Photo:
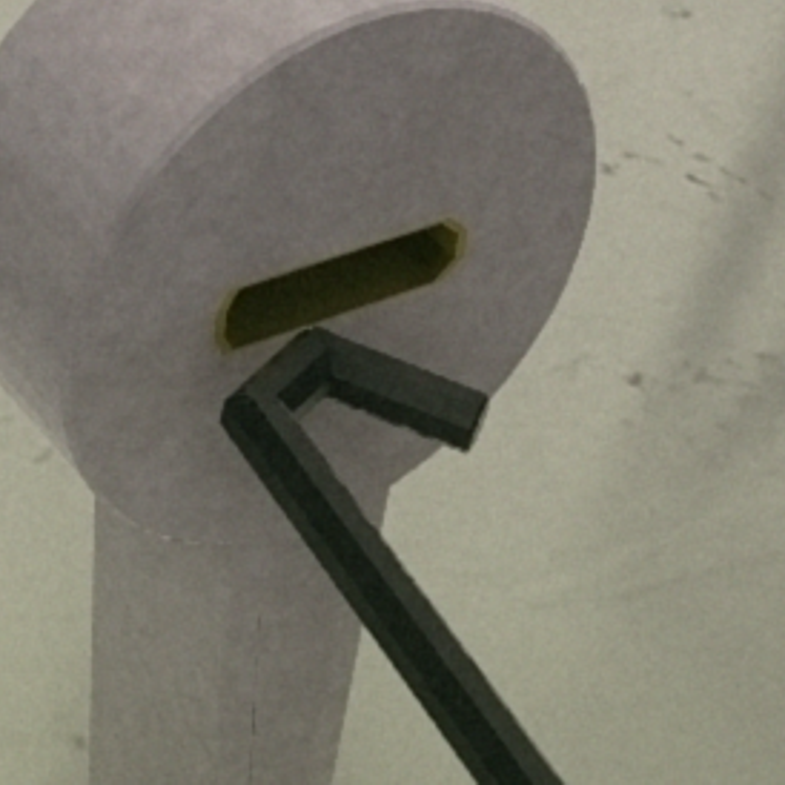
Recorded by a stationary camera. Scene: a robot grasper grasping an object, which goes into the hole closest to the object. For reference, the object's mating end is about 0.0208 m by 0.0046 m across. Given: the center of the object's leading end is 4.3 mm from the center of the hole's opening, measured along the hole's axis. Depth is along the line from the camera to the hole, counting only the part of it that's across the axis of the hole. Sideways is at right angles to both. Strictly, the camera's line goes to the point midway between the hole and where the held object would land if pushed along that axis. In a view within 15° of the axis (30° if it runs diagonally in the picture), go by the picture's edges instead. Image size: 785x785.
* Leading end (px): [297, 340]
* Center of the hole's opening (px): [343, 283]
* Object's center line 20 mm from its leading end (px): [424, 508]
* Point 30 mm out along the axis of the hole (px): [574, 507]
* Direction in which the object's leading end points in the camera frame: [-0.46, -0.54, 0.71]
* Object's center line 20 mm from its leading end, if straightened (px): [449, 493]
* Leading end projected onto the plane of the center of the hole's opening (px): [267, 310]
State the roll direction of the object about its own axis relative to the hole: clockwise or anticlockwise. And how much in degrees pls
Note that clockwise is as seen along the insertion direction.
6° clockwise
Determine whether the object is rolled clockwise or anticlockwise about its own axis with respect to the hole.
Clockwise
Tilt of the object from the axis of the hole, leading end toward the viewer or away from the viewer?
Away
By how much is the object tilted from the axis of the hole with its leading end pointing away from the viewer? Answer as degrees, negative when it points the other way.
2
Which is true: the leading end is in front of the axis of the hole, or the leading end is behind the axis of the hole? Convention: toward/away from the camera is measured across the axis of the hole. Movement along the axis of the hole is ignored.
In front
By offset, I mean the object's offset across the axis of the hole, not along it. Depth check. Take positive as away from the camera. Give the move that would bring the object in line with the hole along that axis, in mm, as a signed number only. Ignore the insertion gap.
+4.5
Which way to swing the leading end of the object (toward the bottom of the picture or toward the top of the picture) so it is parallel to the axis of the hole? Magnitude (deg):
6° down
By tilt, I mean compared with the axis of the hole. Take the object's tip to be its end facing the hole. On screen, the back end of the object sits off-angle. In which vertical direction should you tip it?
Up
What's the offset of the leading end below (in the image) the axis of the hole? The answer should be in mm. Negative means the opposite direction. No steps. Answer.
5.6
